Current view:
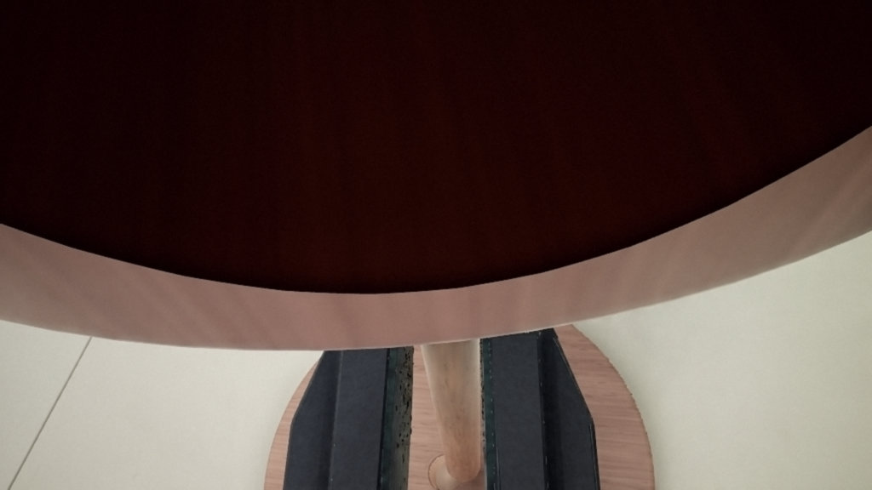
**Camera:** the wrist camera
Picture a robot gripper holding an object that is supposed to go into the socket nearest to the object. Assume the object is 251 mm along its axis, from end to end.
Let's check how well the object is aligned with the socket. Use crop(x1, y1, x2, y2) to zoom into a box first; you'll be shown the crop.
crop(410, 370, 530, 490)
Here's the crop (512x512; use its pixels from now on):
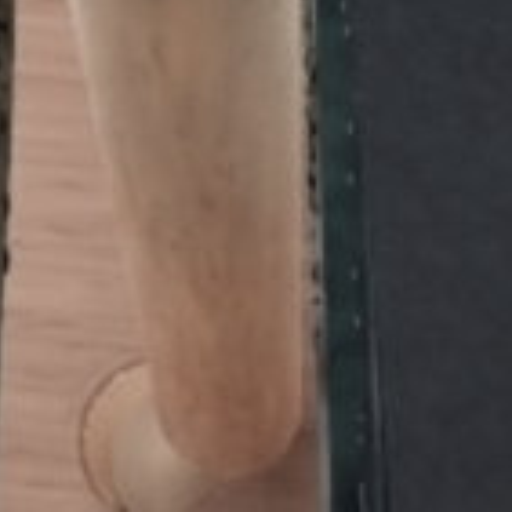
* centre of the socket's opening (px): x=152, y=436
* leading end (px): x=229, y=404
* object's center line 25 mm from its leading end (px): x=221, y=337
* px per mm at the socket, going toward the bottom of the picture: 12.1
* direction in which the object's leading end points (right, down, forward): [0.06, 0.47, 0.88]
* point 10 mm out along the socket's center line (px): x=122, y=412

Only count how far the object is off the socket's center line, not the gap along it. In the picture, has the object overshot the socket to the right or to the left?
It has overshot to the right.

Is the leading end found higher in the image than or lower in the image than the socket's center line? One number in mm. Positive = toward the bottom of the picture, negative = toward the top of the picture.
-1.1

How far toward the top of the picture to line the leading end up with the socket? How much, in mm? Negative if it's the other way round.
-1.1

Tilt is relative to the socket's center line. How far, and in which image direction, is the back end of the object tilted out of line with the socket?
11.8° to the right

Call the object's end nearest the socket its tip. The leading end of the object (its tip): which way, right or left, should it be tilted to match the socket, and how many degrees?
Right, 11.8°
